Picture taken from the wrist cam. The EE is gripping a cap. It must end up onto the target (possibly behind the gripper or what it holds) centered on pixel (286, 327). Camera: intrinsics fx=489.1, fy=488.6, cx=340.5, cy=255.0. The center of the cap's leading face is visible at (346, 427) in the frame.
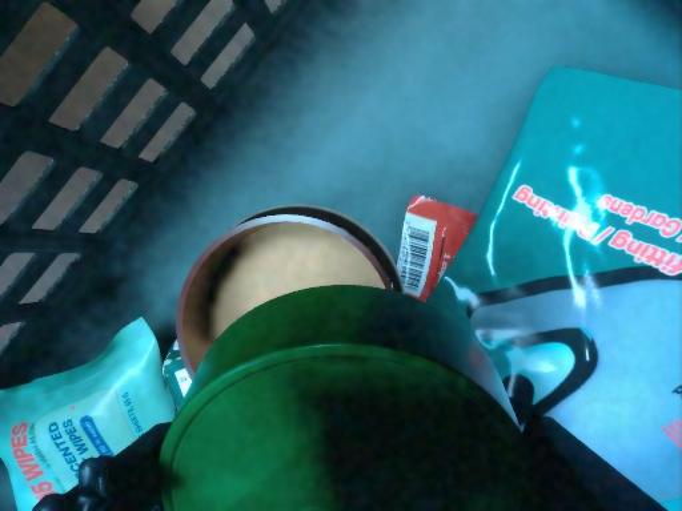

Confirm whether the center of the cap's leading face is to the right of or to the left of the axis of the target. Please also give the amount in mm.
Right, 21.2 mm
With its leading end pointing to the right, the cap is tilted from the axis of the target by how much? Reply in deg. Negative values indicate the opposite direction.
-6
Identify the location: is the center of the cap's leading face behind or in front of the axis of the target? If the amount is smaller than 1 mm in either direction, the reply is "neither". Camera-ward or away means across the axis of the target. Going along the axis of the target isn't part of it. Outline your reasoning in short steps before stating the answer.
Leading end at (346, 427), target at (286, 327)
Gap along the axis ≈ 24.0 mm
Pushed straight on, it lands at (350, 390)
Its miss has a component of 37.9 px away from the viewer
Scale that way ≈ 3.75 px/mm
Offset = 37.9 / 3.75 = 10.1 mm
So: Behind
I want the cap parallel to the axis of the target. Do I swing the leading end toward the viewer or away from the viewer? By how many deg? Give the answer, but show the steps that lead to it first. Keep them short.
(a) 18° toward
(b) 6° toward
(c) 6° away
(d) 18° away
If it were straight, the cap would be seen about 23° from end-on
It's seen about 41° from end-on
Its tail end leans 41 - 23 = 18° away from the viewer, so its leading end points toward the viewer
So: d
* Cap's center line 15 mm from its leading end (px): (344, 483)
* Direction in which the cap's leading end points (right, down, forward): [0.04, -0.36, 0.93]
